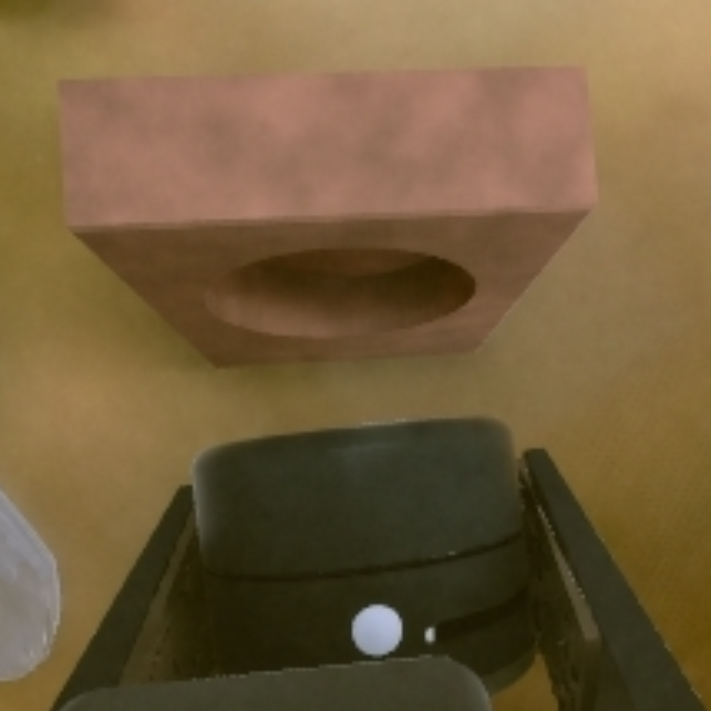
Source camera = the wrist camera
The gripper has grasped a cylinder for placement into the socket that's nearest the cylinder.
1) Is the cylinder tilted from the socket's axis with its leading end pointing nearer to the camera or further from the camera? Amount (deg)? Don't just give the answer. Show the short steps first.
If it were straight, the cylinder would be seen about 84° from end-on
It's seen about 88° from end-on
Its rear end leans 88 - 84 = 4° further from the camera, so its leading end points nearer to the camera
So: nearer, 4°
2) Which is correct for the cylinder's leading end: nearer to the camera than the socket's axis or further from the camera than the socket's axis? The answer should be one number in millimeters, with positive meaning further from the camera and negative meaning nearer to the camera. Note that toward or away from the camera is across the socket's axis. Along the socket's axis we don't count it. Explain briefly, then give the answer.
Leading end at (352, 432), socket at (343, 301)
Gap along the axis ≈ 30.0 mm
Pushed straight in, it lands at (340, 265)
Its miss has a component of 35.8 px nearer to the camera
Scale that way ≈ 1.77 px/mm
Offset = 35.8 / 1.77 = 20.2 mm
So: -20.2
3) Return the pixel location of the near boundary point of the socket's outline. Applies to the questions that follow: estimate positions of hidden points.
(339, 248)
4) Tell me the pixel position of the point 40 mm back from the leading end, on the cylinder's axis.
(378, 654)
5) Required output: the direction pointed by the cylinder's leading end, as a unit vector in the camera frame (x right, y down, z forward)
[-0.11, -0.99, -0.03]
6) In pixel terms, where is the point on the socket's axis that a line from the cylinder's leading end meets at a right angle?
(353, 442)
